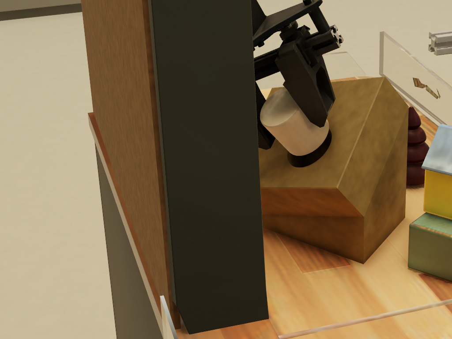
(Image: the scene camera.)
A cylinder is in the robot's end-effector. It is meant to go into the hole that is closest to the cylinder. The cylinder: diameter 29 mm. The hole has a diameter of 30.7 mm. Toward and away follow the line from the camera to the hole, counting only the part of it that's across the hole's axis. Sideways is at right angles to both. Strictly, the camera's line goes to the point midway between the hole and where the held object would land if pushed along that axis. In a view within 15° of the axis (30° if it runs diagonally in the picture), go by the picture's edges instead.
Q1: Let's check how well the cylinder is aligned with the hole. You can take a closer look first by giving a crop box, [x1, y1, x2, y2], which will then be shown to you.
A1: [260, 90, 360, 190]
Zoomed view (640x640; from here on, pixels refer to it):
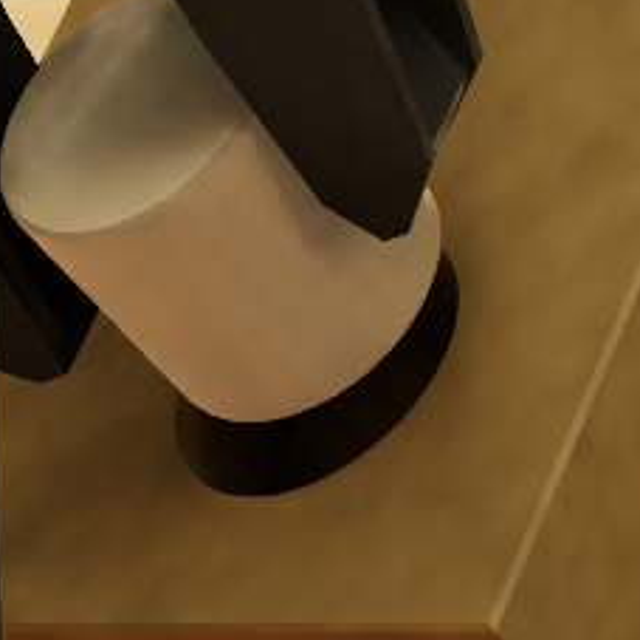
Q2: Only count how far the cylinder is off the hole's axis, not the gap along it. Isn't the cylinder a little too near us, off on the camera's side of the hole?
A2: No
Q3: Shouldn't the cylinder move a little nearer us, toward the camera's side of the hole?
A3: Yes
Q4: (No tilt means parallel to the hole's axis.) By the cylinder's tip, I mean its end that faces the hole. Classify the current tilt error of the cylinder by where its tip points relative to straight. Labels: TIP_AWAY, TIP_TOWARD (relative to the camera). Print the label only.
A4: TIP_AWAY
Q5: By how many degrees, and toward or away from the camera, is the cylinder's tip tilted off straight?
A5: 2.3 degrees, away from the camera.
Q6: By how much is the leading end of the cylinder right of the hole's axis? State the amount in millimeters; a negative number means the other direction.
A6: 3.6
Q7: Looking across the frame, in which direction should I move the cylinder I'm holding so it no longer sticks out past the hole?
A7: To the left.
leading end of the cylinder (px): (309, 294)
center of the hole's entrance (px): (314, 358)
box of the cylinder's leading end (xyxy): [176, 164, 445, 427]
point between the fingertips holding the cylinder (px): (238, 245)
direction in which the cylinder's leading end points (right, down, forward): [0.58, 0.55, 0.60]
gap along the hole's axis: 3.5 mm
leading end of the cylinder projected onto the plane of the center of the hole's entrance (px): (330, 317)
